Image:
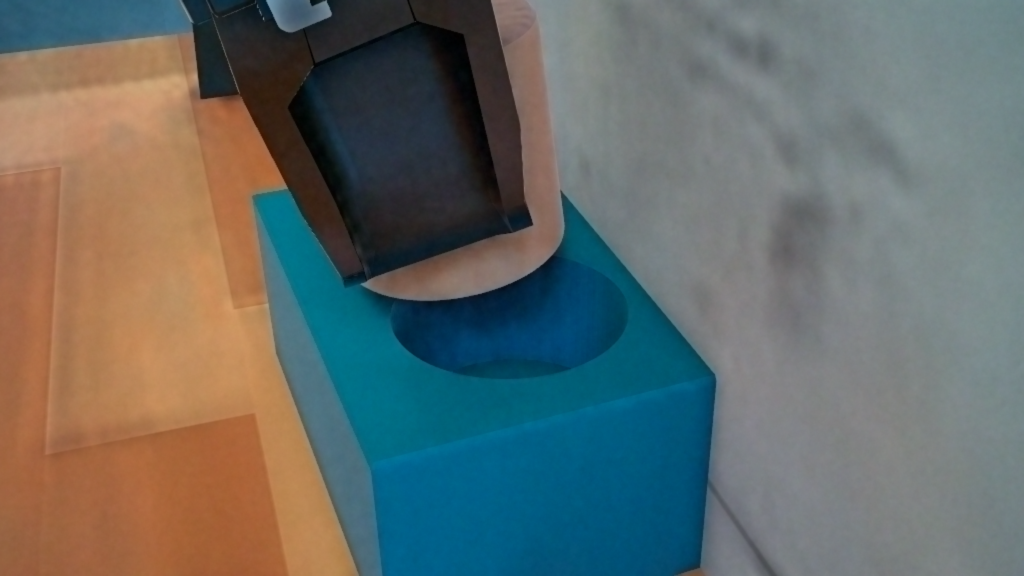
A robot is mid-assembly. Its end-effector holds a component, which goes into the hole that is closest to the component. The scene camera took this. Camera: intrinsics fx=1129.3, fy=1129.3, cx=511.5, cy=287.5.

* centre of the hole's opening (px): (509, 309)
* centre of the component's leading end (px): (455, 242)
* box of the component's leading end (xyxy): [346, 190, 565, 302]
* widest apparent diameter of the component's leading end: 222 px
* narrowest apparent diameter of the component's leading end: 106 px
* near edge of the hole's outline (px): (514, 378)
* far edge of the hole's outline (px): (504, 252)
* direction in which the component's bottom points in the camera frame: [0.13, 0.84, 0.52]
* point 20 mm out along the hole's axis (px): (505, 162)
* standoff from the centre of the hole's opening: 5 mm
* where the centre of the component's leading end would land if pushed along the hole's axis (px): (456, 272)
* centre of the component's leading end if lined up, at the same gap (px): (508, 278)
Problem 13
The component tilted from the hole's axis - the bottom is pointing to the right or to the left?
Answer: right
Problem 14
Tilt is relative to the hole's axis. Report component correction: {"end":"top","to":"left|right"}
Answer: {"end":"top","to":"right"}
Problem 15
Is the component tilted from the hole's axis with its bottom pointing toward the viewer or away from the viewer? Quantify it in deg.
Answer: away, 1 degree
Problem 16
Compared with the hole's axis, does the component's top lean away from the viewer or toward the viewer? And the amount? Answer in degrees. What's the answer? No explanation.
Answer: toward, 1 degree
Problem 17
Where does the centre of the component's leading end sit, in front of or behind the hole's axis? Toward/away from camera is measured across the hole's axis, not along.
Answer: behind
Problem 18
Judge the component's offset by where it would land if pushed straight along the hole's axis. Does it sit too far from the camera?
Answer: Yes.
